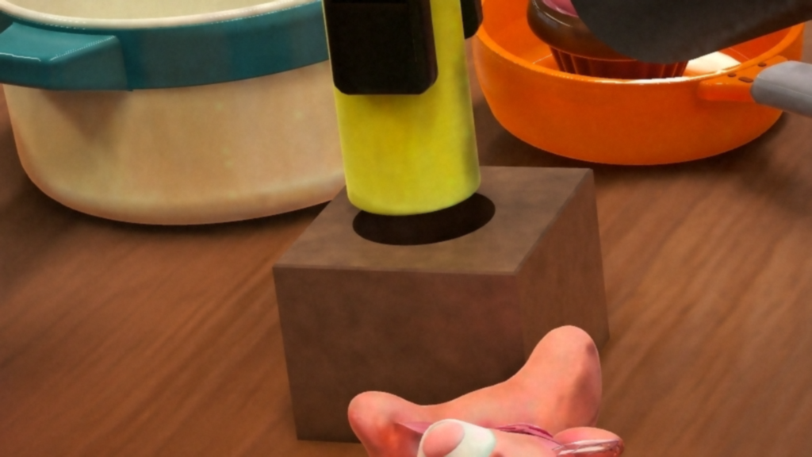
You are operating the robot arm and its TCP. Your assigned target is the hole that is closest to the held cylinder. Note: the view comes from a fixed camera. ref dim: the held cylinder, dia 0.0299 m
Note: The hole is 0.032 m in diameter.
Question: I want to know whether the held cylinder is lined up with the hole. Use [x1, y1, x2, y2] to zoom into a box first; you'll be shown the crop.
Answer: [240, 0, 560, 320]
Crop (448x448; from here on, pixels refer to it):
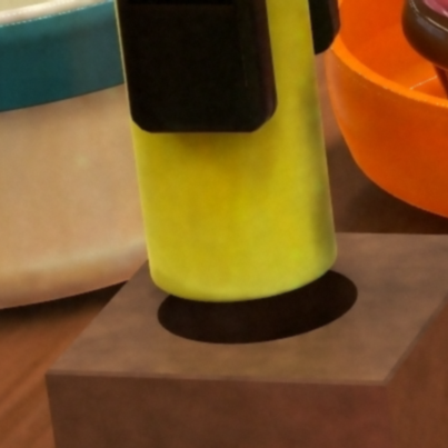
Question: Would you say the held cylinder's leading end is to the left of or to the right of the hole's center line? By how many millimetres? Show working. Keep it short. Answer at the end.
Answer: Bottom at (244, 266), hole at (257, 303)
Gap along the axis ≈ 4.6 mm
Pushed straight in, it lands at (247, 292)
Its miss has a component of 8.4 px to the left
Scale that way ≈ 6.29 px/mm
Offset = 8.4 / 6.29 = 1.3 mm
Final answer: left, 1.3 mm
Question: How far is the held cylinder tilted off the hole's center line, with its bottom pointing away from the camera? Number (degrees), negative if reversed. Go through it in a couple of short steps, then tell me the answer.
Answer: Bottom at (244, 266)
20 mm back along its center line: (229, 149)
If it were straight, that would be at (229, 149)
The difference has a component of 0.2 px nearer to the camera
At about 2.2 px/mm, that's 0.2 / 2.2 = 0.1 mm
Its rear end leans asin(0.1 / 20) = 0° that way
Final answer: 0
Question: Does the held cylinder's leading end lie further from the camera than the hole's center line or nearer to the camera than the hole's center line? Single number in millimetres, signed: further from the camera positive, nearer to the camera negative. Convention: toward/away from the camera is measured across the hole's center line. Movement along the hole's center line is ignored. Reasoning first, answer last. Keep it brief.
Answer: Bottom at (244, 266), hole at (257, 303)
Gap along the axis ≈ 4.6 mm
Pushed straight in, it lands at (247, 292)
Its miss has a component of 11.8 px further from the camera
Scale that way ≈ 2.38 px/mm
Offset = 11.8 / 2.38 = 5.0 mm
Final answer: 5.0
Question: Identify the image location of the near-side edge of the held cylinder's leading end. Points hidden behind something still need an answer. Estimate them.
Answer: (248, 301)
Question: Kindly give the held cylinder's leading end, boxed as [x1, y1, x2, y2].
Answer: [151, 230, 337, 303]
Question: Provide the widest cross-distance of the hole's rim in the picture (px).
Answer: 201 px
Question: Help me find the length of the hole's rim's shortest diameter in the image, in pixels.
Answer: 76 px
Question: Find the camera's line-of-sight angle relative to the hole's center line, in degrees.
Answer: 68 degrees
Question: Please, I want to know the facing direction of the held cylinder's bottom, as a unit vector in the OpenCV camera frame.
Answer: [0.12, 0.92, 0.39]
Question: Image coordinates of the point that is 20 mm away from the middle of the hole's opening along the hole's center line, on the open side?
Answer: (242, 186)
